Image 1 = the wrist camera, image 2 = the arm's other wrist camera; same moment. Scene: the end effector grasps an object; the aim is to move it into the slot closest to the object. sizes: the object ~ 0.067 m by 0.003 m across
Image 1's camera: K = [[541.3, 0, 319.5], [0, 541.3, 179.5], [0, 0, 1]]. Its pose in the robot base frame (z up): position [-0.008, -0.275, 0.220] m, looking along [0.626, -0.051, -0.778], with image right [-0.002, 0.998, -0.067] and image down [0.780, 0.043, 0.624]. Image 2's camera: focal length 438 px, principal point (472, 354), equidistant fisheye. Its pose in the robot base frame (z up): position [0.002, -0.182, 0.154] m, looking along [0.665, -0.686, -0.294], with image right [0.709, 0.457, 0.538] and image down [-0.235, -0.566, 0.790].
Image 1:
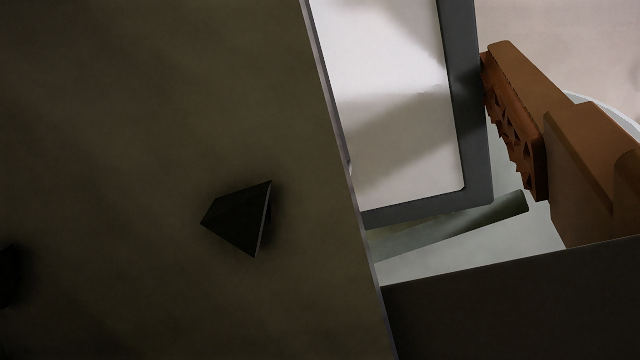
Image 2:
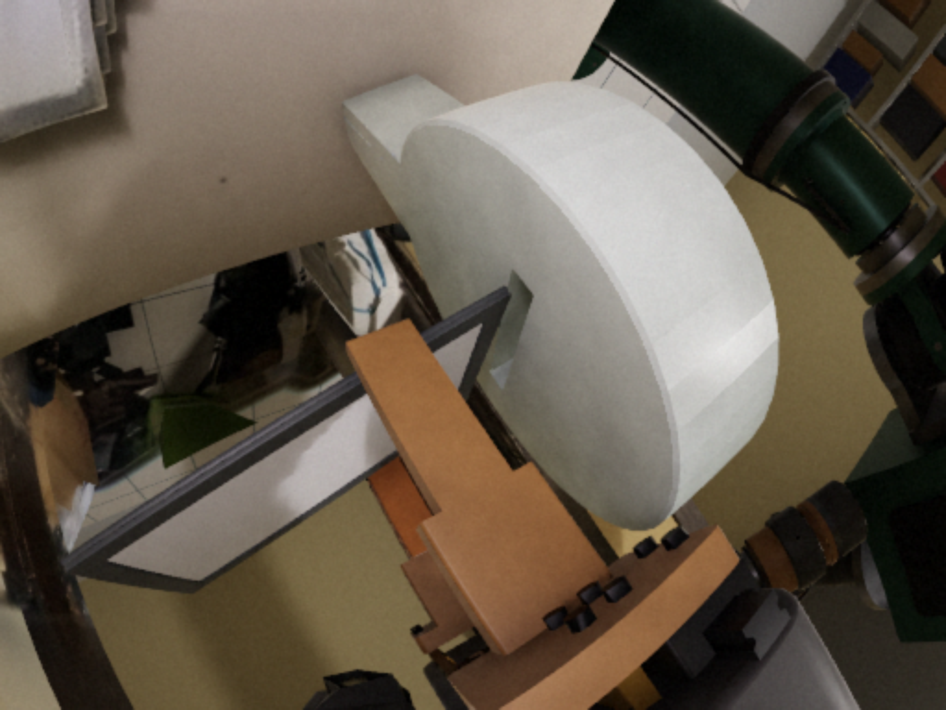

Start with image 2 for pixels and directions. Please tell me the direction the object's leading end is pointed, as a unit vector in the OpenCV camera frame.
[0.74, -0.48, 0.48]

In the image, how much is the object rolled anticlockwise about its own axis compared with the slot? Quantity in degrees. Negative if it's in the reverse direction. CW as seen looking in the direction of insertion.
3

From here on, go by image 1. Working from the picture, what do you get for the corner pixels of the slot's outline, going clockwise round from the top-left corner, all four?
(276, 275), (521, 188), (529, 211), (272, 297)

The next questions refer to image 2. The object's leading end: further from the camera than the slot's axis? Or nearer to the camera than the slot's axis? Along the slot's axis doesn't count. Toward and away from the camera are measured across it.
further

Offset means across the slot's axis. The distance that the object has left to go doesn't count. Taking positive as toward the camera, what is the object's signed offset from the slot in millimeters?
-3.5 mm

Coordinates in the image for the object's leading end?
(479, 360)

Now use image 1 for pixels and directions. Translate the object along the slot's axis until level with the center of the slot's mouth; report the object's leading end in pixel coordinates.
(376, 248)

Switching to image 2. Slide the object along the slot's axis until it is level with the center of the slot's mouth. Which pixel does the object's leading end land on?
(503, 346)

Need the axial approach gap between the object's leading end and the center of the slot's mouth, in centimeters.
0.87 cm

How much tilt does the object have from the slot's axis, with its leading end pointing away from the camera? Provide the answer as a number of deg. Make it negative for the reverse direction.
16

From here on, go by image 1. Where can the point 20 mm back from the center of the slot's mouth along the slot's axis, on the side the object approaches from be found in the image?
(352, 195)

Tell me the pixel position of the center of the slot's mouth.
(388, 246)

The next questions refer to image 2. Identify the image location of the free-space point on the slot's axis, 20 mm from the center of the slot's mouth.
(448, 378)

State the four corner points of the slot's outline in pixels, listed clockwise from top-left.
(511, 267), (533, 295), (502, 390), (490, 372)

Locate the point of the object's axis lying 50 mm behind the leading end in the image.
(336, 455)

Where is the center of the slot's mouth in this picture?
(506, 344)

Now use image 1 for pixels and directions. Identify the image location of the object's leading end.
(361, 227)

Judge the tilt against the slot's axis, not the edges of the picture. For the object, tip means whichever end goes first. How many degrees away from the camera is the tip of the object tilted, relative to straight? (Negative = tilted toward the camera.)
12°
